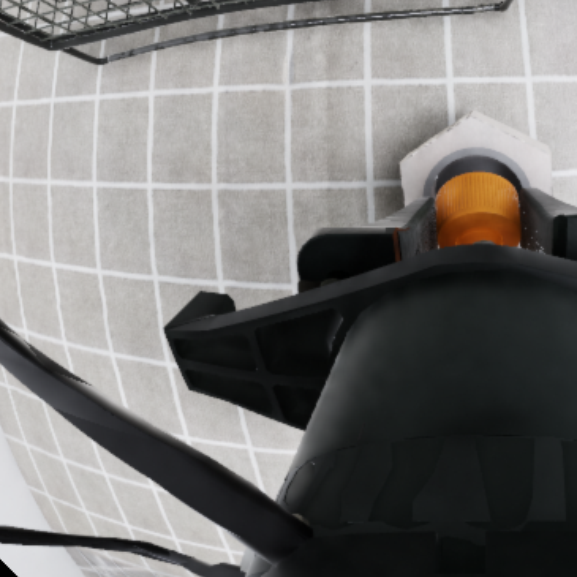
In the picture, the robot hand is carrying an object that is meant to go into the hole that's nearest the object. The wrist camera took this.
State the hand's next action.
Swing the object's back end 12 degrees to the left and 21 degrees nearer to the camera, pivoting on its leading end. Then slide it straight in.
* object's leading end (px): [476, 203]
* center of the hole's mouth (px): [477, 201]
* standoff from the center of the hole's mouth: 7.2 mm
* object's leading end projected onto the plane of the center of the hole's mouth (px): [478, 197]
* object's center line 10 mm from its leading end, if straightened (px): [474, 212]
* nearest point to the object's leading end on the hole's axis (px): [475, 207]
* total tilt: 24 degrees
